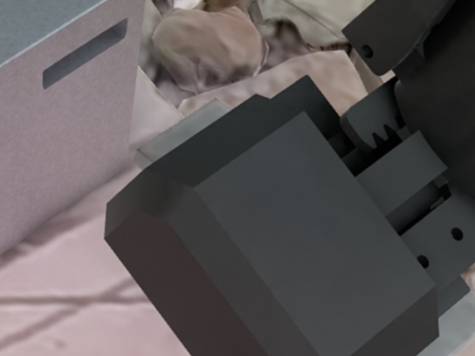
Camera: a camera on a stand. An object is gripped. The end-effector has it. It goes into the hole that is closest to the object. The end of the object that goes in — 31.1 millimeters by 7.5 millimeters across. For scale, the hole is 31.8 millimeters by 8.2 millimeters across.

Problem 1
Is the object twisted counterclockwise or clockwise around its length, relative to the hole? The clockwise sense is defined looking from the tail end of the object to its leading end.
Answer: Clockwise

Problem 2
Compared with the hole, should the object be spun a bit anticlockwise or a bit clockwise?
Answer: anticlockwise

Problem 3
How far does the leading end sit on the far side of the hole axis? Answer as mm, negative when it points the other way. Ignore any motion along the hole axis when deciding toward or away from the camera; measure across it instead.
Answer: 2.9

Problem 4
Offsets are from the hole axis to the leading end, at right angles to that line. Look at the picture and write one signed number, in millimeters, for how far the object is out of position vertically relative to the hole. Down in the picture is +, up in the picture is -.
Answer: +1.6 mm

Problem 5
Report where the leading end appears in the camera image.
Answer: (173, 130)

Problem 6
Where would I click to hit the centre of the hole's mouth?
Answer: (85, 53)

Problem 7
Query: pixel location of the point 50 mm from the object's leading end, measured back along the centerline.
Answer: (315, 241)

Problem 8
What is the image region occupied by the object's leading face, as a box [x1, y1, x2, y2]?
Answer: [134, 96, 213, 163]

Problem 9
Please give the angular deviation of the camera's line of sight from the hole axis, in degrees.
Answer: 62°

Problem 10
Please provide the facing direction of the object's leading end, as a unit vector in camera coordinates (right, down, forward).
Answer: [-0.72, -0.56, 0.40]

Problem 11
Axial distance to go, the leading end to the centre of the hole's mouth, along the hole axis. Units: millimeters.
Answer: 33.5 mm

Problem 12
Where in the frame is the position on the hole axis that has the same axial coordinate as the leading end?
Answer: (173, 122)

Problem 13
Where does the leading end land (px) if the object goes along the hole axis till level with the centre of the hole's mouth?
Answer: (85, 61)

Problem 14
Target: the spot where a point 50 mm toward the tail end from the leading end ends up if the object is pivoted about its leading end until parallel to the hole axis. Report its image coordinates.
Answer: (314, 241)
